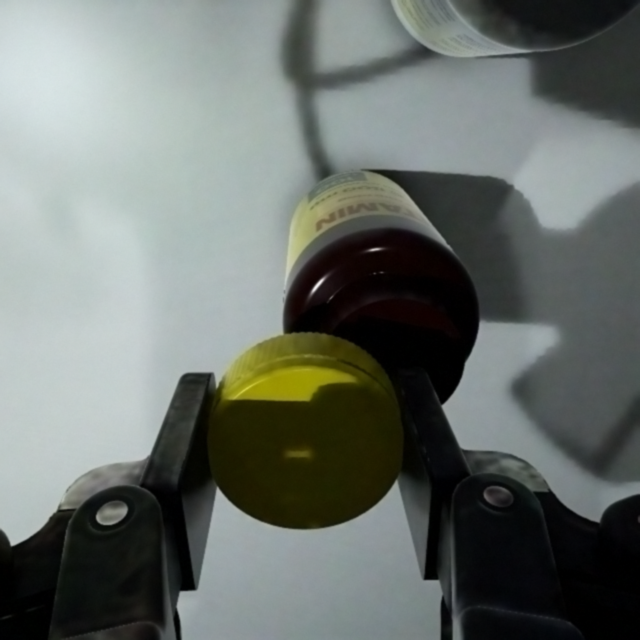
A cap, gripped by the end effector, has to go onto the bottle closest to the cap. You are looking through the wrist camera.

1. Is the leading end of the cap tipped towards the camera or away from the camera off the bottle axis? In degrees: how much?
away, 0.8°

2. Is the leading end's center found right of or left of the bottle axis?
left

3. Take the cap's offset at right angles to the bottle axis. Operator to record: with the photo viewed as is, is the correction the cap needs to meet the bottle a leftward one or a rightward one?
Rightward

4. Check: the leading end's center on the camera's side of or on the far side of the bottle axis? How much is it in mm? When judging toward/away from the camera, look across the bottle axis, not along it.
far side, 6.1 mm

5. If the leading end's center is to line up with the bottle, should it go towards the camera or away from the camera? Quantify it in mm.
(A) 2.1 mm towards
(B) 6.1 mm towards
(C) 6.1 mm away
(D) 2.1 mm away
B

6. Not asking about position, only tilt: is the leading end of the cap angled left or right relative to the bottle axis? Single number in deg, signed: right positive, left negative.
-0.8
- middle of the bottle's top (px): [393, 365]
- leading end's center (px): [305, 414]
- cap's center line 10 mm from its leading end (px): [306, 442]
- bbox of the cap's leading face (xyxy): [213, 331, 396, 486]
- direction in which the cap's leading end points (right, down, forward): [-0.04, -0.40, 0.92]
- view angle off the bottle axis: 30.5°

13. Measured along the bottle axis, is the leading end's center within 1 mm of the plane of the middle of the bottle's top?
no
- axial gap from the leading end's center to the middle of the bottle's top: 5.5 mm
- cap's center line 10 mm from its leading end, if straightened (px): [305, 442]
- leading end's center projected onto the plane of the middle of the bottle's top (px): [305, 400]
